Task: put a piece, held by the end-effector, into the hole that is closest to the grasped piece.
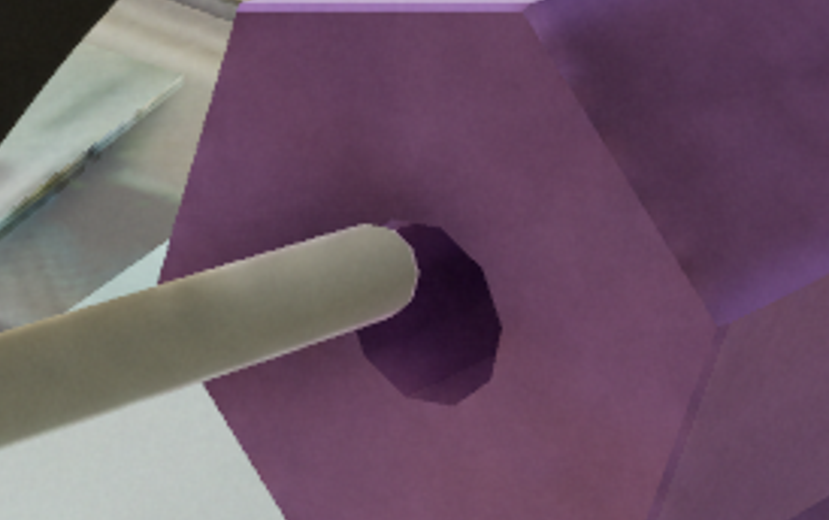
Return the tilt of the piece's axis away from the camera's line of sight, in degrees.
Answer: 43.4 degrees
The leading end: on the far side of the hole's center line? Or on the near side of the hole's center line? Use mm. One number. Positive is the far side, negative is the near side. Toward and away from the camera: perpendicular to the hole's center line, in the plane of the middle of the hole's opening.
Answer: -3
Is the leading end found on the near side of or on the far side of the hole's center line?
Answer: near side
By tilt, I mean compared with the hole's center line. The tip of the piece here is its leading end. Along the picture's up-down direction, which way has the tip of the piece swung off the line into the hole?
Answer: Downward
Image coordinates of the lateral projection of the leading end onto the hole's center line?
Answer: (367, 337)
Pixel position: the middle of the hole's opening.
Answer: (422, 313)
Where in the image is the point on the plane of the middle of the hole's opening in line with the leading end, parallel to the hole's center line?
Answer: (442, 244)
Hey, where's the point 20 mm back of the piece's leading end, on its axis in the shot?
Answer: (121, 352)
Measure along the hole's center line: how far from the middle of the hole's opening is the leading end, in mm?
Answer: 5 mm
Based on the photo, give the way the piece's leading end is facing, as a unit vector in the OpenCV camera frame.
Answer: [0.45, -0.17, 0.88]
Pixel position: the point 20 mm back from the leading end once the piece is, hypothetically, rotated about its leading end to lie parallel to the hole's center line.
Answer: (130, 375)
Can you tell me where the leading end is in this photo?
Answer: (386, 267)
